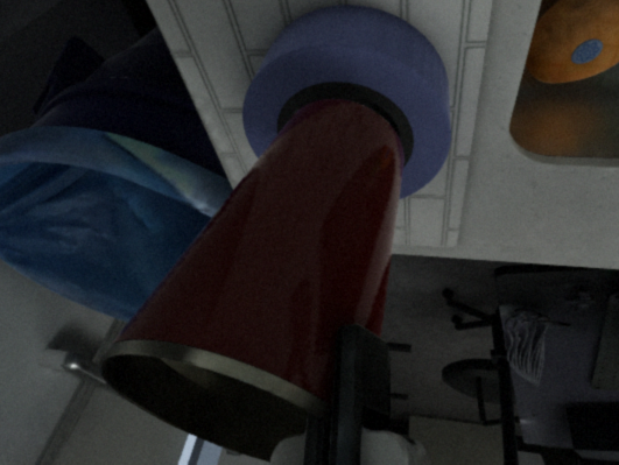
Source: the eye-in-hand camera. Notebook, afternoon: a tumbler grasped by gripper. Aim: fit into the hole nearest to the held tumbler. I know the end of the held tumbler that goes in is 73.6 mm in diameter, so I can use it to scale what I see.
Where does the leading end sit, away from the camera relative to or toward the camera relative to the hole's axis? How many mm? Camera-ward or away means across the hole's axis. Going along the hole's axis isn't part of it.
toward, 20.7 mm
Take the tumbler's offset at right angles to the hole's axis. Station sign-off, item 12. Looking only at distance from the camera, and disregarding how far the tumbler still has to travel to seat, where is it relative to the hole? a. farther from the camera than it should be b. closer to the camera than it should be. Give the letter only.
b
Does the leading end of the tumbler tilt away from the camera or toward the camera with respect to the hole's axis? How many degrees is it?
away, 4°
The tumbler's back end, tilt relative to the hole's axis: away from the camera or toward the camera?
toward
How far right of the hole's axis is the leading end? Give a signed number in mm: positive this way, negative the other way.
1.0
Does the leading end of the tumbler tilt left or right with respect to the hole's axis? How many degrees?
right, 7°
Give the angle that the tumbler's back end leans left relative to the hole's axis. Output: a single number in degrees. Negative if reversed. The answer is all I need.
7
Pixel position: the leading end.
(343, 151)
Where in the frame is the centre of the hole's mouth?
(344, 140)
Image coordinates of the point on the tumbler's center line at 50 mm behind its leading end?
(317, 214)
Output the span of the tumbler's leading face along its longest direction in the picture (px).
123 px
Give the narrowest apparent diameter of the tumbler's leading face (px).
93 px
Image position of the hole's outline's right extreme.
(399, 153)
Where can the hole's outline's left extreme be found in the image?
(289, 128)
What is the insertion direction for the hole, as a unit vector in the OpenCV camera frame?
[0.14, -0.74, 0.66]
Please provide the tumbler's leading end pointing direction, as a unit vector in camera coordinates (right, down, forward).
[0.24, -0.66, 0.71]
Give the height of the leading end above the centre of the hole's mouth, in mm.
31.2 mm
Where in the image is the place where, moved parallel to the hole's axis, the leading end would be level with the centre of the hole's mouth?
(351, 117)
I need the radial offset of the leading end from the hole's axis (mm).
20.8 mm
